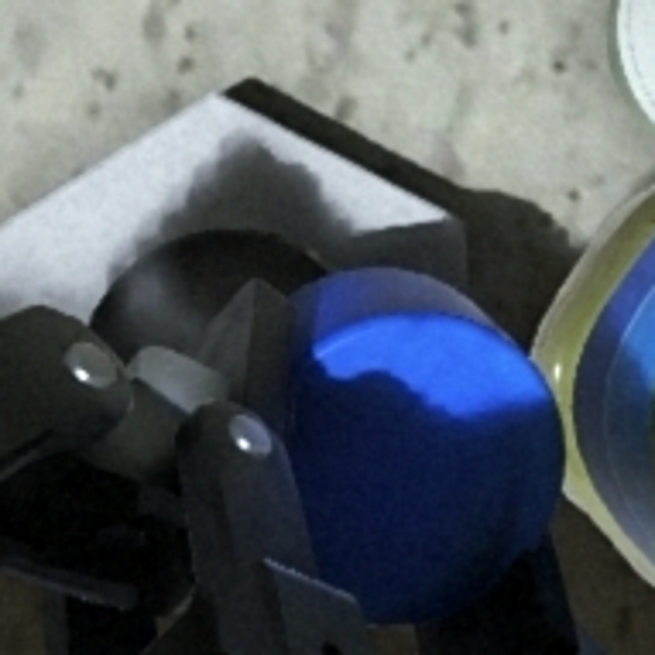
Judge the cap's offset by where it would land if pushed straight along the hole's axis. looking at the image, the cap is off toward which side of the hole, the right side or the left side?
the right side

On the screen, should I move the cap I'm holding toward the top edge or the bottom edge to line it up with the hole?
top

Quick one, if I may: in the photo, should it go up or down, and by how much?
Up, 3 mm

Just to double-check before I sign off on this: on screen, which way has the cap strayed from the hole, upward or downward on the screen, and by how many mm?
Downward, 3 mm

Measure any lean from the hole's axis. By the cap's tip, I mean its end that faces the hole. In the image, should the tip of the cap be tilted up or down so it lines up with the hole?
down

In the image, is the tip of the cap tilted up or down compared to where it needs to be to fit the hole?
up

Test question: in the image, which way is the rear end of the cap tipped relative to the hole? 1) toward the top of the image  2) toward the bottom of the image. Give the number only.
2
